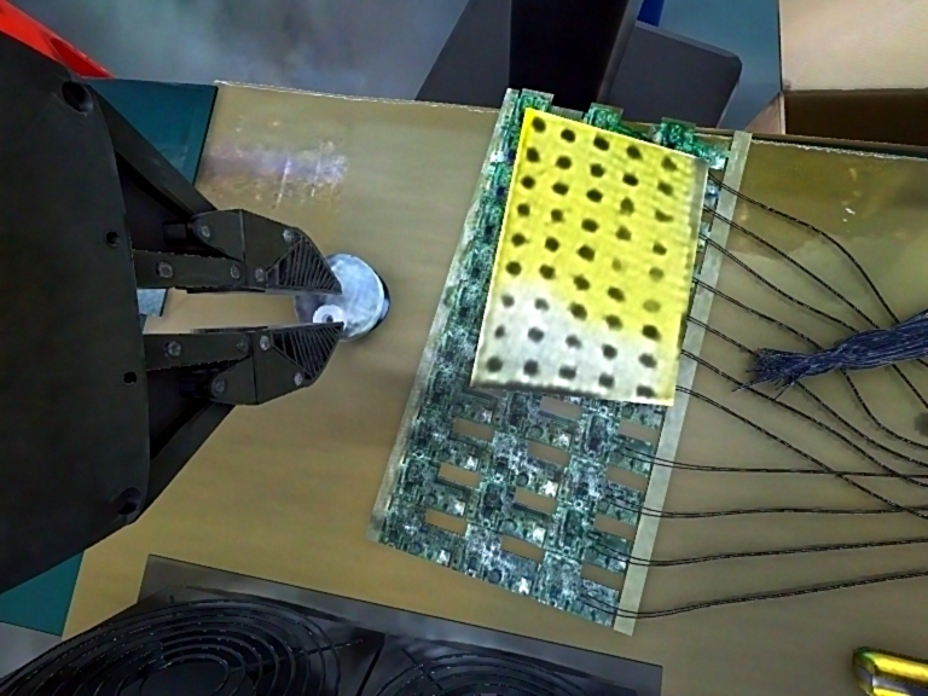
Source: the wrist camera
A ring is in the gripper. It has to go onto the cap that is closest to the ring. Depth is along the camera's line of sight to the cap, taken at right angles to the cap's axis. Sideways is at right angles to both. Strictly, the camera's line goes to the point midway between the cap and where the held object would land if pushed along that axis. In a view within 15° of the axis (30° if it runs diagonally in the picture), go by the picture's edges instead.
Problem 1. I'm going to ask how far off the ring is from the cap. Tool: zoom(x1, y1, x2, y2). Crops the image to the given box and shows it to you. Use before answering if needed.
zoom(240, 220, 450, 430)
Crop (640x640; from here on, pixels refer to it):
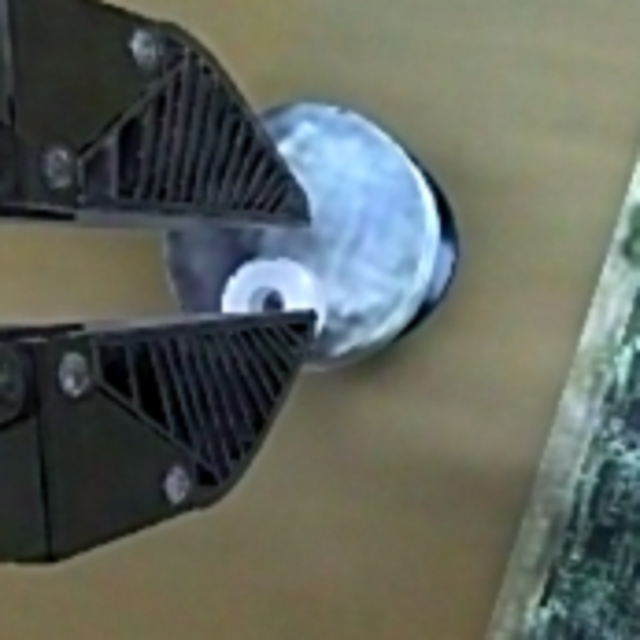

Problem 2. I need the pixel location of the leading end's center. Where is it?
(280, 307)

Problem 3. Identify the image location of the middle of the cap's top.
(290, 230)

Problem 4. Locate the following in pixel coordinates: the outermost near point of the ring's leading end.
(320, 330)

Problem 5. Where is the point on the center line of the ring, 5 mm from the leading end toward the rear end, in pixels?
(266, 304)

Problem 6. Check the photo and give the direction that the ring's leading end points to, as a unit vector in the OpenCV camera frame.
[0.10, 0.02, 0.99]

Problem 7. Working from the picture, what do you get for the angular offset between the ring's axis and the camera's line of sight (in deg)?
25

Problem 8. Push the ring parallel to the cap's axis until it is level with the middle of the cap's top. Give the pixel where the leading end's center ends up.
(292, 313)

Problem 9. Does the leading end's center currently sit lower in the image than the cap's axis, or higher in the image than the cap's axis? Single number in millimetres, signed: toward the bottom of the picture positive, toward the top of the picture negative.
12.0

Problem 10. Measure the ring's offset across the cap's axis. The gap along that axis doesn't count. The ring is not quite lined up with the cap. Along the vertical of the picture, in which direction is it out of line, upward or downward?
Downward

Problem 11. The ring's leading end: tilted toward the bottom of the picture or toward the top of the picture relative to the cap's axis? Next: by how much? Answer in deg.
6 degrees up

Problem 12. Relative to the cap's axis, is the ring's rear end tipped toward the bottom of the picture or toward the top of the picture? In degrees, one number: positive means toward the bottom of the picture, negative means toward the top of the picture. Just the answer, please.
6

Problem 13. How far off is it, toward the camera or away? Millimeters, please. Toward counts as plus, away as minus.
+8.1 mm

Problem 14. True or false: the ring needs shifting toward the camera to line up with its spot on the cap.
False
